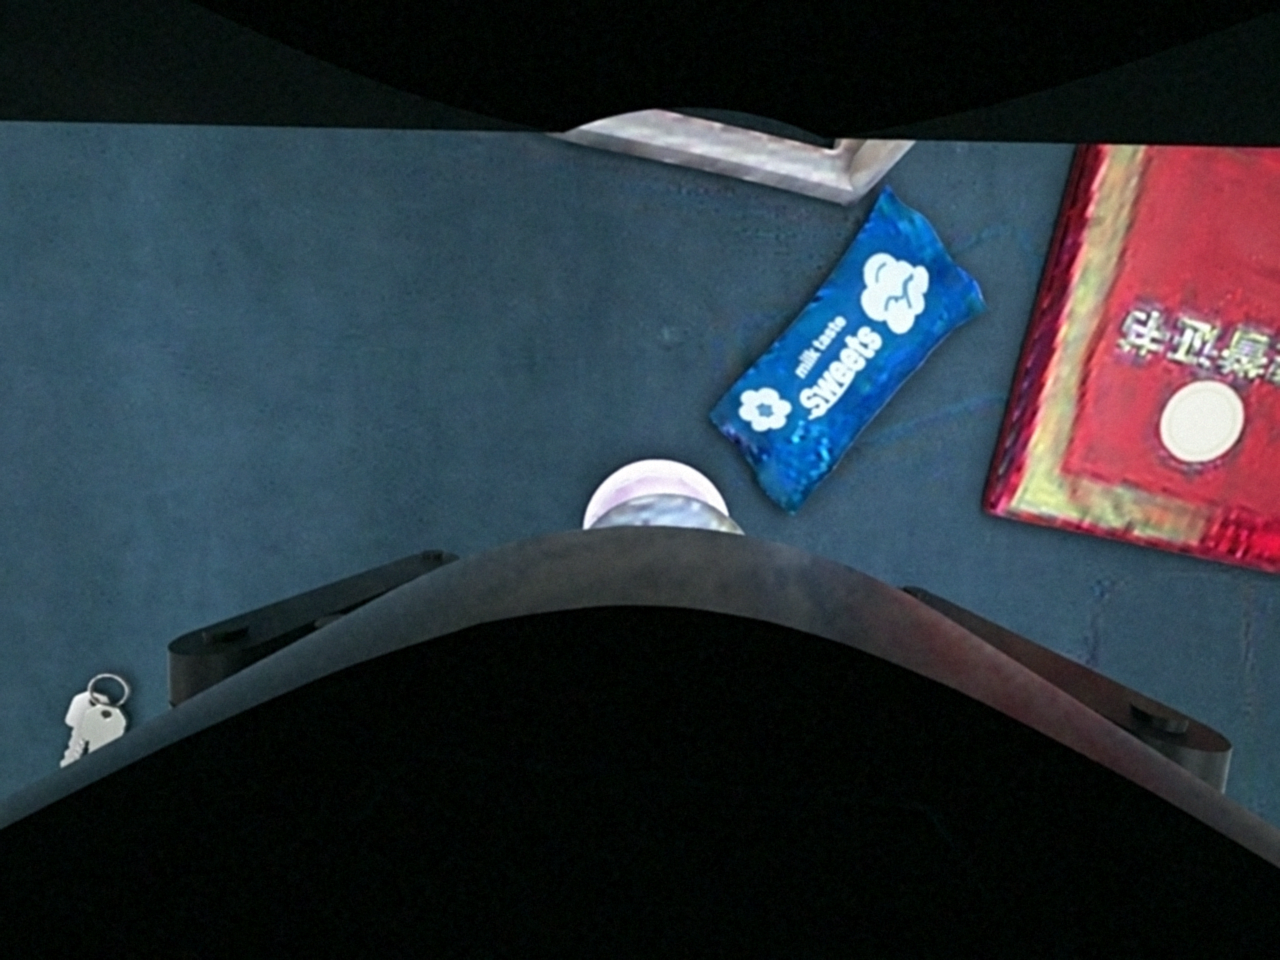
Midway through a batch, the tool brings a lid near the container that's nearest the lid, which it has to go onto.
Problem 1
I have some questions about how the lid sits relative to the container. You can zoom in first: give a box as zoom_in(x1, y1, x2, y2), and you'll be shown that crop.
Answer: zoom_in(480, 470, 830, 820)
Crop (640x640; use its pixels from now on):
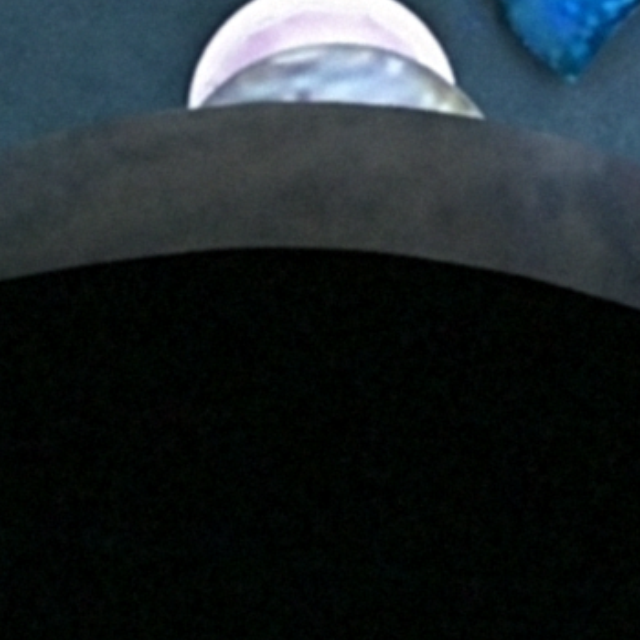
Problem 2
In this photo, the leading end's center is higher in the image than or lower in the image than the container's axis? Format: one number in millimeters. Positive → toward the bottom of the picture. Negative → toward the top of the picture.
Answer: 7.5
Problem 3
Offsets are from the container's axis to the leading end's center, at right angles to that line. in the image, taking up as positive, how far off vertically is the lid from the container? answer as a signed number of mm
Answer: -7.5 mm
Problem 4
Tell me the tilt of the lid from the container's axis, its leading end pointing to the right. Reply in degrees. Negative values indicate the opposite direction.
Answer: 6
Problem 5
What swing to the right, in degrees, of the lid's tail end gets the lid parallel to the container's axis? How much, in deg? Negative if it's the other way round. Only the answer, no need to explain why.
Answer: 6
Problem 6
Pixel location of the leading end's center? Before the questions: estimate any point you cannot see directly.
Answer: (337, 216)
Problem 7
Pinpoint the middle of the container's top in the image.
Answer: (325, 129)
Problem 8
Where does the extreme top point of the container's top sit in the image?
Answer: (326, 2)
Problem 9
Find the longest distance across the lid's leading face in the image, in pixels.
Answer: 354 px
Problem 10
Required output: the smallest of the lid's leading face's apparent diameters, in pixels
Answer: 341 px
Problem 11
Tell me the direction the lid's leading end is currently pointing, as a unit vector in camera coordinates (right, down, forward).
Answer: [0.06, -0.10, 0.99]
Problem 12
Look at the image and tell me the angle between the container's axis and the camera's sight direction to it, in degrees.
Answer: 12°
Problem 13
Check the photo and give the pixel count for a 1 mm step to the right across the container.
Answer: 4.7
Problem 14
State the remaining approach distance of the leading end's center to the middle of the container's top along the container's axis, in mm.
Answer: Can't tell exactly when looking along the axis: about 30 to 49 mm. A side view would settle it.
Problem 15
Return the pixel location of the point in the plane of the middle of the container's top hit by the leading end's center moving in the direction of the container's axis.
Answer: (323, 165)
